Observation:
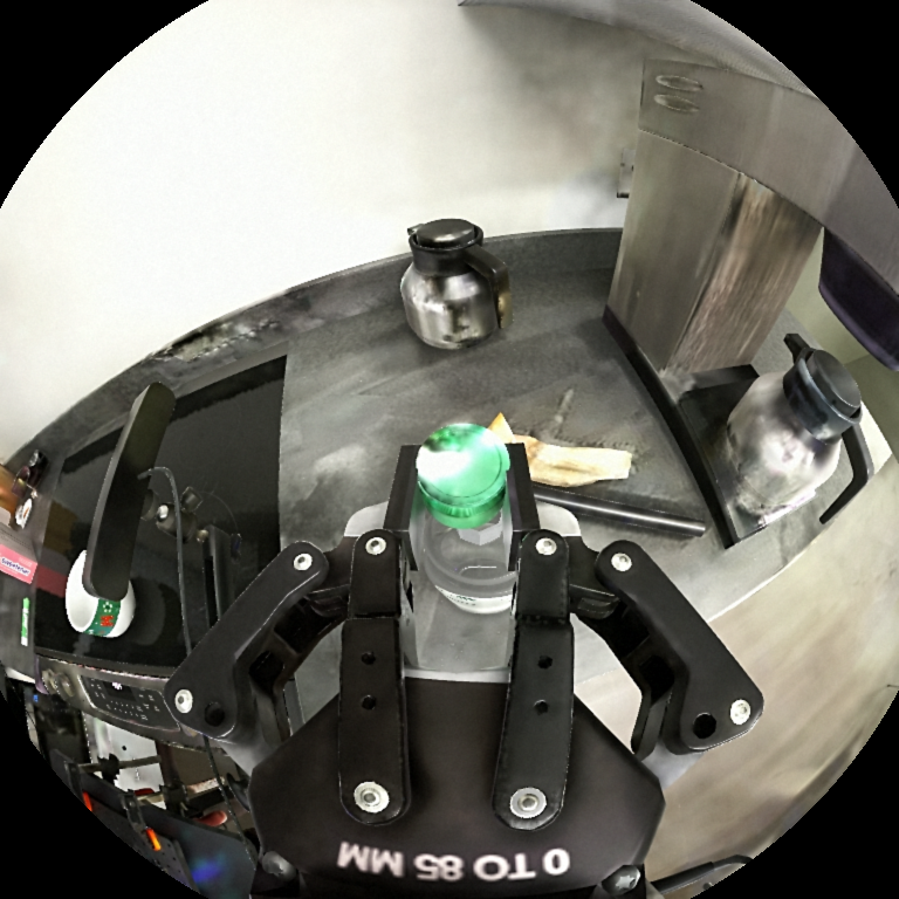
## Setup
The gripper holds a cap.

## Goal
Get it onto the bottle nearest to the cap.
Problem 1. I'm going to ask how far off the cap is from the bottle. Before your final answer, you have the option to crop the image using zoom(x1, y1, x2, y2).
zoom(380, 410, 550, 580)
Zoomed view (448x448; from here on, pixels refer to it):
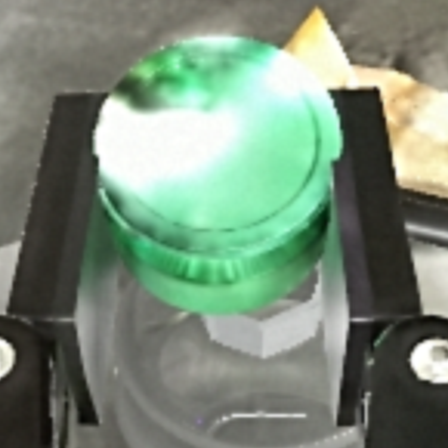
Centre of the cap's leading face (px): (220, 209)
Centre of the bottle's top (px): (259, 256)
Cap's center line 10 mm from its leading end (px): (218, 175)
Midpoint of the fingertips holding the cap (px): (219, 145)
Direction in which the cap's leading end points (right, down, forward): [0.07, 0.52, 0.85]
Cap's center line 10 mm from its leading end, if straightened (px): (216, 176)
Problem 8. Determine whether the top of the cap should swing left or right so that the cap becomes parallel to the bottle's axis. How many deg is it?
1° left
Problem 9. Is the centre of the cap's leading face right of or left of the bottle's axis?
Left
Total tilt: 2°
